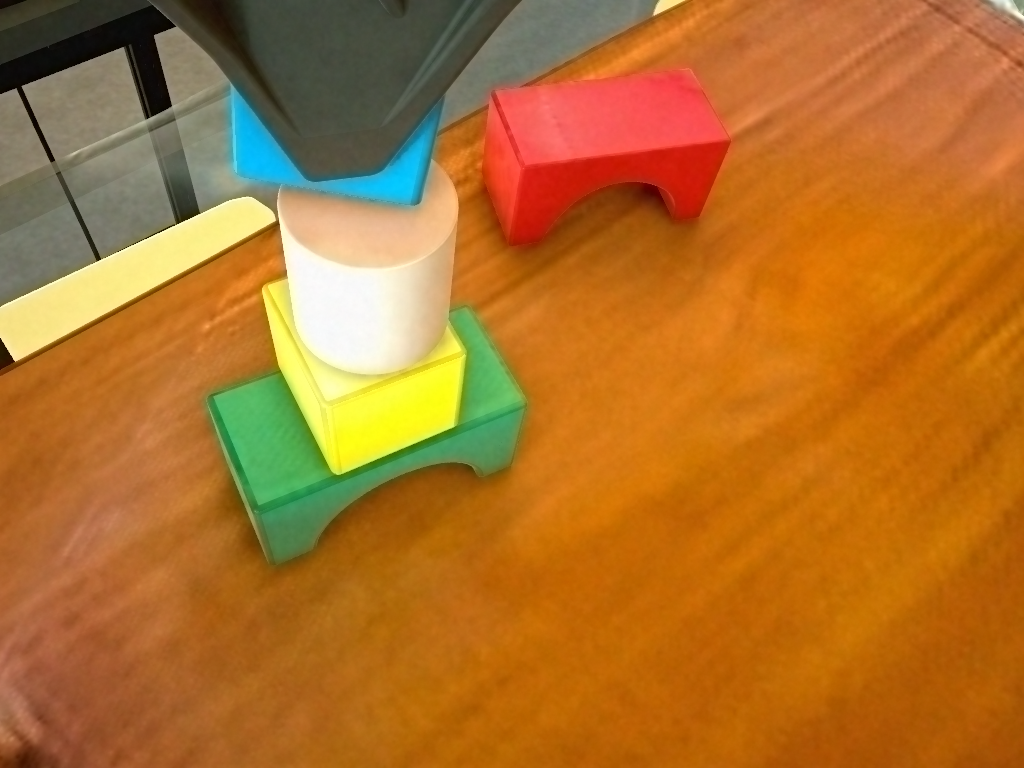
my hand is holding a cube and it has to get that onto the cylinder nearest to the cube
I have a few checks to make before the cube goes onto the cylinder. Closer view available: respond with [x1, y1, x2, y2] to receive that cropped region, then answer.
[40, 0, 490, 450]
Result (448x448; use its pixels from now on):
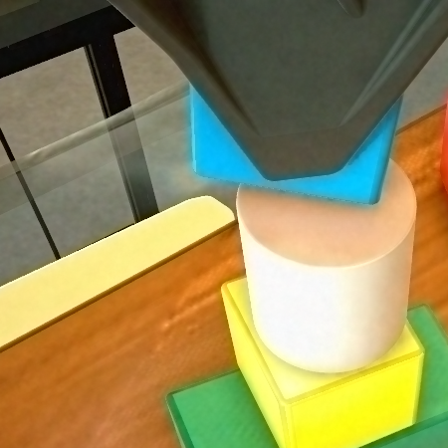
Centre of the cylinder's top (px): (327, 198)
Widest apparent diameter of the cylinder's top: 181 px
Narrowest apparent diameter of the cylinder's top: 132 px
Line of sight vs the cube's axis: 44.2°
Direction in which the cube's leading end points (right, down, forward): [-0.23, 0.47, 0.85]
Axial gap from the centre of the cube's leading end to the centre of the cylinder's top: 0.0034 m
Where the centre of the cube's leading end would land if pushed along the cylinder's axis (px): (297, 140)
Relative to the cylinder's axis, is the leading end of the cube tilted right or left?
Left
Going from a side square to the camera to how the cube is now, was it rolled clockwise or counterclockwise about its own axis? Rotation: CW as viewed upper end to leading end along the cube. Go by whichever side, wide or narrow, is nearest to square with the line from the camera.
Clockwise
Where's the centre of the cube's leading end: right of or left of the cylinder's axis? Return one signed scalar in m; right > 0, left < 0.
-0.0044
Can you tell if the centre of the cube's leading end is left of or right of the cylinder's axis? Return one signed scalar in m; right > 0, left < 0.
-0.0044
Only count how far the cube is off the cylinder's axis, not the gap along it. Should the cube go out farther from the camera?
No
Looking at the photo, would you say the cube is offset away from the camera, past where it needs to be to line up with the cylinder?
Yes
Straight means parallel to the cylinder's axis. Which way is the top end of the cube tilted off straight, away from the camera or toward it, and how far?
Toward the camera, 3.8 degrees
